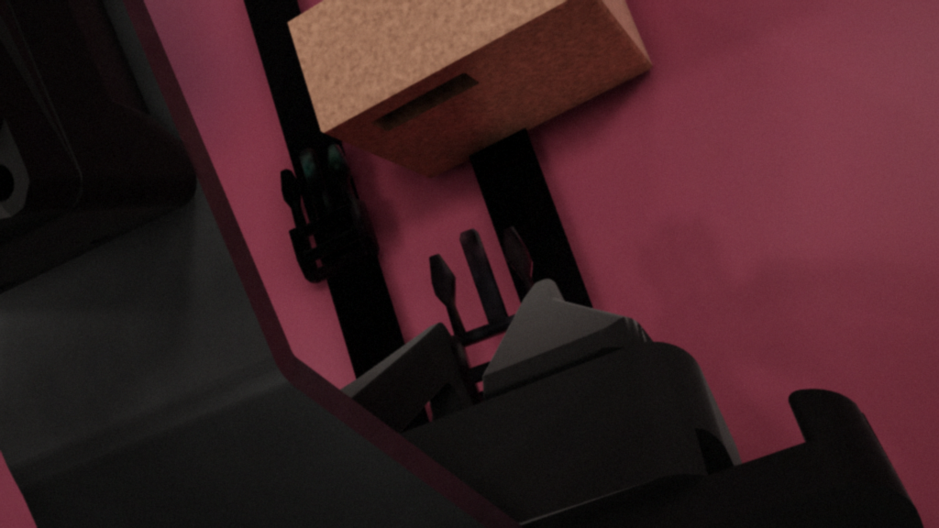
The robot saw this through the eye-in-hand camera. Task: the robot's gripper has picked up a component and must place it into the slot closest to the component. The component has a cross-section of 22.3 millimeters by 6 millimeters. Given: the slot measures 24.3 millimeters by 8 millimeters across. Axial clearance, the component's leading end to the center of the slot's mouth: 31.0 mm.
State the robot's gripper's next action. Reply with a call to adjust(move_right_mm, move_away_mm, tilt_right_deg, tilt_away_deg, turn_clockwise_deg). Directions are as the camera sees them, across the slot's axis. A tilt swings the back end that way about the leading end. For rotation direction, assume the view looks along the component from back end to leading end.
adjust(0.2, -0.2, 0, 1, -17)
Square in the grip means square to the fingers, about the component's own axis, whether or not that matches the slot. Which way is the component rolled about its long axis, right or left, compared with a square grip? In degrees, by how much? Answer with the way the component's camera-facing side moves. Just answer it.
10° right
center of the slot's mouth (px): (424, 103)
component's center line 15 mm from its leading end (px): (490, 297)
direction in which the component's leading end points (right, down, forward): [-0.32, -0.91, 0.26]
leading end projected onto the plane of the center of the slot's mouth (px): (423, 103)
